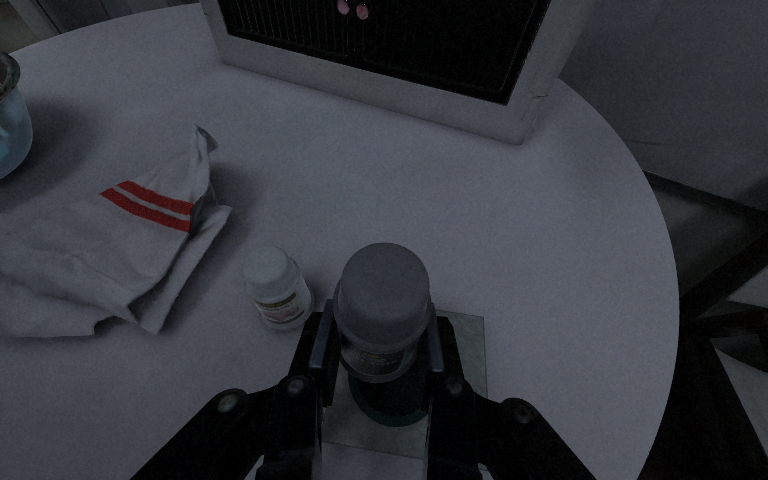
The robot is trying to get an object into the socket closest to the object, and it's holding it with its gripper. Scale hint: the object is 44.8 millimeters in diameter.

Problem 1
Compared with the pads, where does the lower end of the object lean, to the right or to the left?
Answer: left
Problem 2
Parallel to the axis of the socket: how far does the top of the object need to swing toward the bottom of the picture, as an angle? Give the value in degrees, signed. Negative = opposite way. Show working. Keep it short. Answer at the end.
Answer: Lower end at (377, 336)
50 mm back along its center line: (382, 299)
If it were straight, that would be at (382, 297)
The difference has a component of 1.9 px toward the bottom of the picture
At about 2.46 px/mm, that's 1.9 / 2.46 = 0.8 mm
Its top leans asin(0.8 / 50) = 1° that way, so its lower end points toward the top of the picture
Final answer: -1
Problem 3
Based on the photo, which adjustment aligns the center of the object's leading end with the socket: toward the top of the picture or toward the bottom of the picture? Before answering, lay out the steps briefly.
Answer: Lower end at (377, 336), socket at (395, 370)
Gap along the axis ≈ 40.5 mm
Pushed straight in, it lands at (374, 355)
Its miss has a component of 15.1 px toward the top of the picture
Scale that way ≈ 1.7 px/mm
Offset = 15.1 / 1.7 = 8.9 mm
Final answer: down
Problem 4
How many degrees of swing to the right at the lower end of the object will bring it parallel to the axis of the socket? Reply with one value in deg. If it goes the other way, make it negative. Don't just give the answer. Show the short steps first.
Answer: Lower end at (377, 336)
50 mm back along its center line: (382, 299)
If it were straight, that would be at (382, 297)
The difference has a component of 0.7 px to the right
At about 2.63 px/mm, that's 0.7 / 2.63 = 0.3 mm
Its top leans asin(0.3 / 50) = 0° that way
Final answer: 0
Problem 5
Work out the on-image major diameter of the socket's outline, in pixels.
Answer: 85 px
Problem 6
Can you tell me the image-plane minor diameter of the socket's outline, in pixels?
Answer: 77 px
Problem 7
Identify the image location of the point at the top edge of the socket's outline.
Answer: (394, 331)
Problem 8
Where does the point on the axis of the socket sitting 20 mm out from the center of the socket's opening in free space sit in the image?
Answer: (398, 363)
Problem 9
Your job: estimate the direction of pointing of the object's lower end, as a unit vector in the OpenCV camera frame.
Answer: [-0.06, 0.55, 0.83]
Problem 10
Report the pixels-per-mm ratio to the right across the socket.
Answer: 1.6
